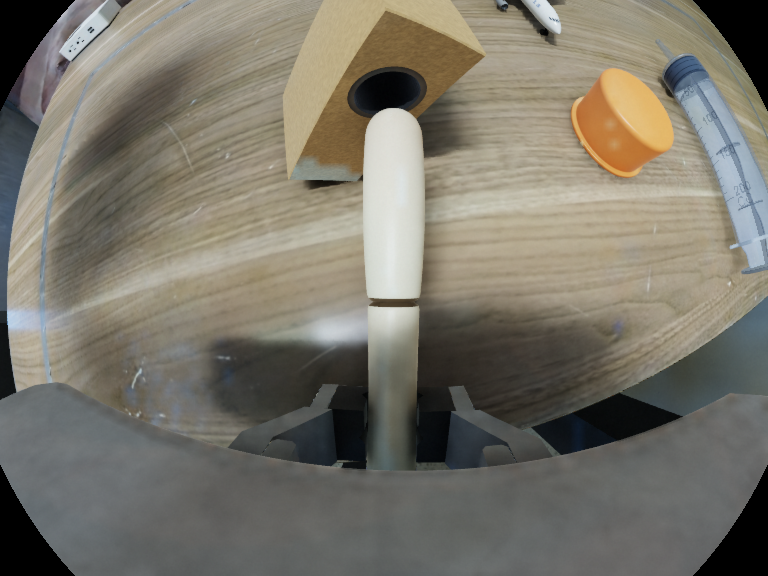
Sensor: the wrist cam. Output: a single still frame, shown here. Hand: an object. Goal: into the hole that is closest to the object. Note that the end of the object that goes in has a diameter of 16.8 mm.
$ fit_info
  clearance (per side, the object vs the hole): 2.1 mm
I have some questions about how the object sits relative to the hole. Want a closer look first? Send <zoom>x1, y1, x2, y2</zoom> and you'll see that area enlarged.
<zoom>290, 60, 610, 380</zoom>
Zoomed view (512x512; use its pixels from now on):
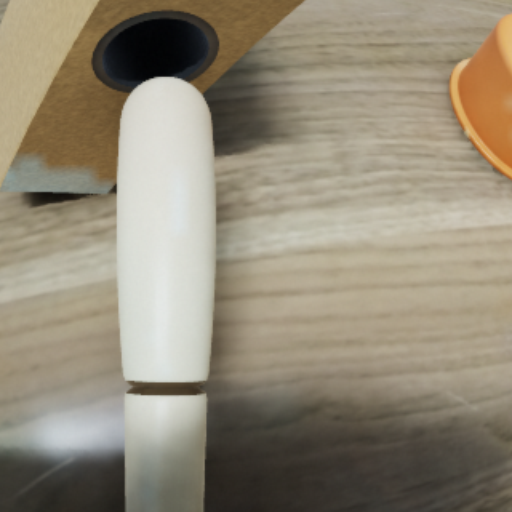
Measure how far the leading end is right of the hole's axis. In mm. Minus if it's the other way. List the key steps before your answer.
Leading end at [165, 84], hole at [156, 55]
Gap along the axis ≈ 7.6 mm
Pushed straight in, it lands at [157, 56]
Its miss has a component of 1.1 px right
Scale that way ≈ 5.17 px/mm
Offset = 1.1 / 5.17 = 0.2 mm
Answer: 0.2
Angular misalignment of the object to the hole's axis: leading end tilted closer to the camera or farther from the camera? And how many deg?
closer, 3°
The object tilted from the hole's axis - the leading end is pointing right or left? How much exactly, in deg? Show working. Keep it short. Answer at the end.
Leading end at [165, 84]
50 mm back along its center line: [165, 352]
If it were straight, that would be at [230, 345]
The difference has a component of 65.9 px left
At about 6.25 px/mm, that's 65.9 / 6.25 = 10.5 mm
Its rear end leans asin(10.5 / 50) = 12° that way, so its leading end points right
Answer: right, 12°
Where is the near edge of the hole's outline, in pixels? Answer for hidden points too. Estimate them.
[145, 20]
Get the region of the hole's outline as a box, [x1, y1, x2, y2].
[102, 18, 209, 88]
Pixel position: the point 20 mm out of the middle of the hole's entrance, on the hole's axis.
[178, 136]
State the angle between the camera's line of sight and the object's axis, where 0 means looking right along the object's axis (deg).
56°
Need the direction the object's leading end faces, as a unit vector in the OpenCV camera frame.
[0.01, -1.00, -0.01]
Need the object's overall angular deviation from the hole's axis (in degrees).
13°
